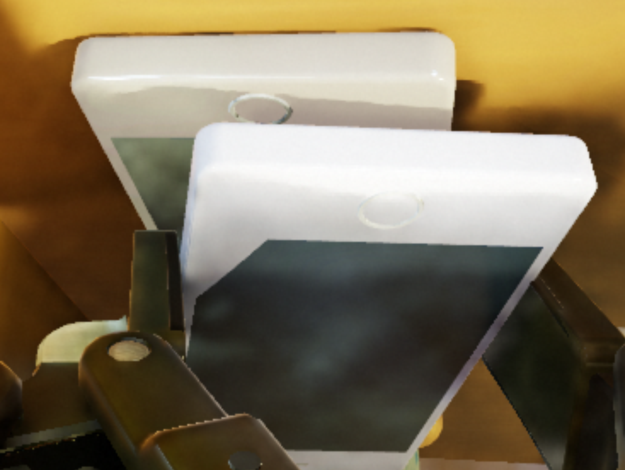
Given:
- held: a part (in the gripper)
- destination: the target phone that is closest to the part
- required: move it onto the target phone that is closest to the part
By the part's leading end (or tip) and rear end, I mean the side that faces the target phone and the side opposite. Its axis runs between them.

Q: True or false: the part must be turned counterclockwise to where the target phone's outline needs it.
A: True

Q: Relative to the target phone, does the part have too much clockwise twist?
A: Yes.

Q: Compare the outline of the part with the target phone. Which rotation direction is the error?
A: Clockwise

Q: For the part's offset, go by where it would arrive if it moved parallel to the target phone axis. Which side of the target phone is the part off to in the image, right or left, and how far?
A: Right, 6.3 mm

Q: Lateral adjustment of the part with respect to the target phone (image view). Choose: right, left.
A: Left

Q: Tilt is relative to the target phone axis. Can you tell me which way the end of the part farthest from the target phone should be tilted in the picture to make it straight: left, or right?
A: Left

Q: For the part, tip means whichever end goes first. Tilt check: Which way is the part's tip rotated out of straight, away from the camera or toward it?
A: The tip is rotated 11° away from the camera.
